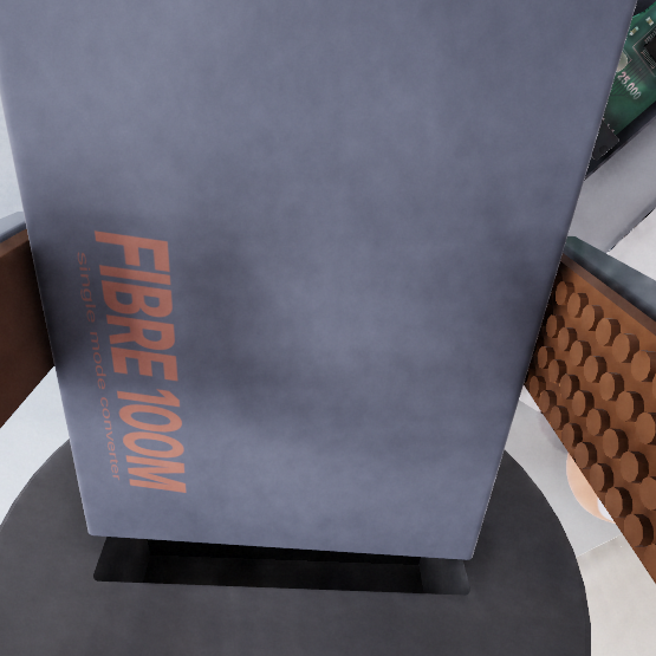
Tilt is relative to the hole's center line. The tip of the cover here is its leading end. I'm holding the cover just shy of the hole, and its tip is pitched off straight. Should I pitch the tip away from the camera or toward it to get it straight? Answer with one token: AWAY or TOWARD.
AWAY

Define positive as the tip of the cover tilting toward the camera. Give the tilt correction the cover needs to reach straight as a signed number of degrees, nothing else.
-5.5

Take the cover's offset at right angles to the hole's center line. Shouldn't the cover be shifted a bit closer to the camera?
No

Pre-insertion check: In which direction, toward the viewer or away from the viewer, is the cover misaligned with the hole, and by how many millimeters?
Toward the viewer, 3 mm
